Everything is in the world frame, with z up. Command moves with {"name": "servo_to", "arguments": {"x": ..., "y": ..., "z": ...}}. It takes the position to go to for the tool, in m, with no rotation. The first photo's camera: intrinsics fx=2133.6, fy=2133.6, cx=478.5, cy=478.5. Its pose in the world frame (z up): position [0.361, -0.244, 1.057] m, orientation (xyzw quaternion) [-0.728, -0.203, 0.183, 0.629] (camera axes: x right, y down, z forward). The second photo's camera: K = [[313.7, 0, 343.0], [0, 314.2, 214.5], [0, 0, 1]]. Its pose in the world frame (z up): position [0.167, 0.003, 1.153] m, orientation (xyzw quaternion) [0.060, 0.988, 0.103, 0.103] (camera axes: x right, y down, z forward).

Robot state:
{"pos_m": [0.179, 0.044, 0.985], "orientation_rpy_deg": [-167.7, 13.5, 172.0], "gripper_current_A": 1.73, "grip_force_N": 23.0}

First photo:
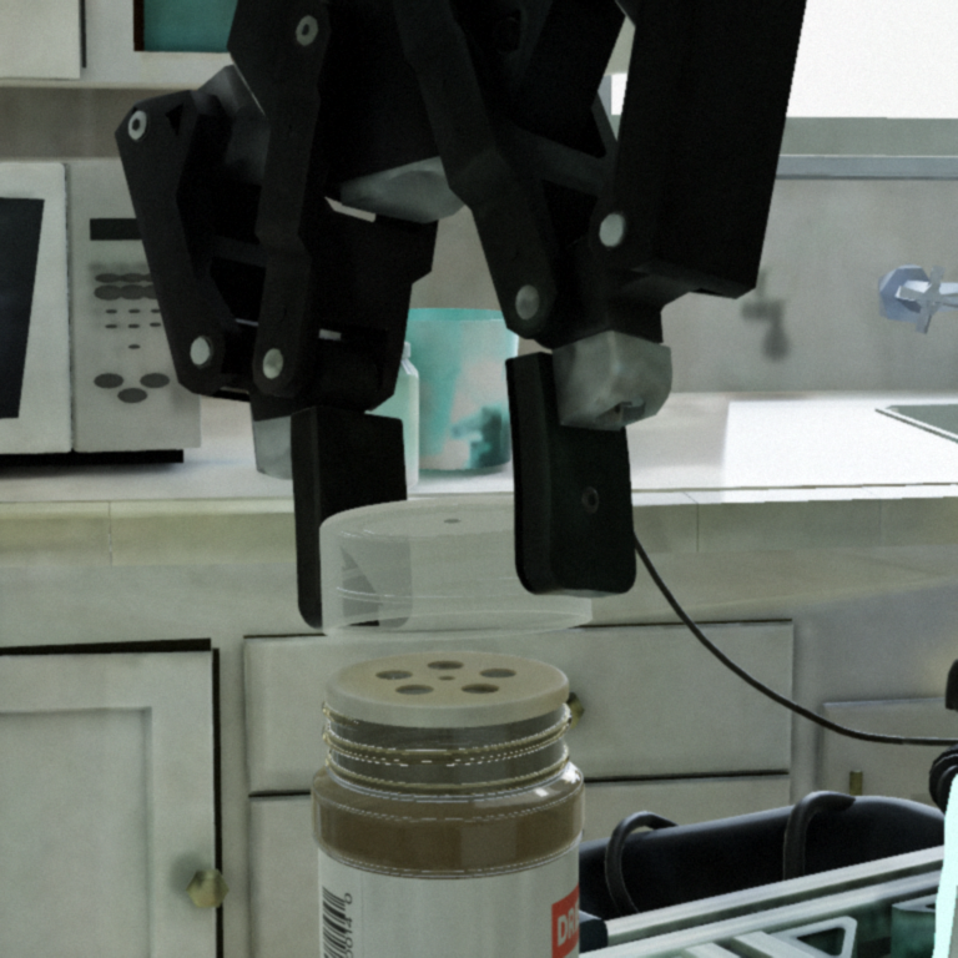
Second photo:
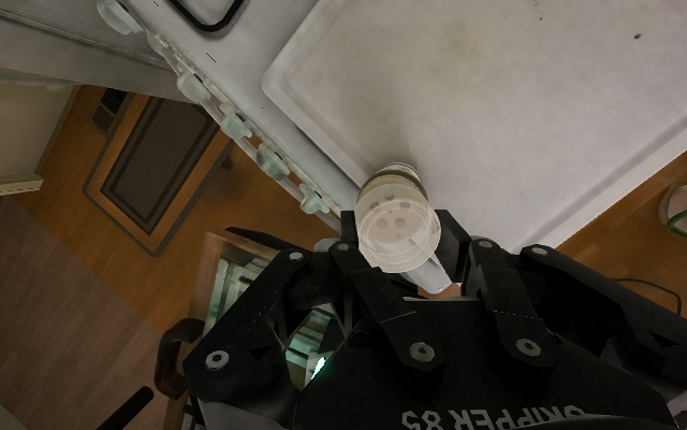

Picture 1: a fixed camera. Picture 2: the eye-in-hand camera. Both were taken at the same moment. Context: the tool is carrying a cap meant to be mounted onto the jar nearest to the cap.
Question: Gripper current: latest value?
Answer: 1.73 A
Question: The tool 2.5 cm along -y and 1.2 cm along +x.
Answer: {"name": "servo_to", "arguments": {"x": 0.191, "y": 0.019, "z": 0.985}}
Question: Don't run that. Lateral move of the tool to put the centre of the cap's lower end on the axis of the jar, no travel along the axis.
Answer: {"name": "servo_to", "arguments": {"x": 0.179, "y": 0.040, "z": 0.985}}
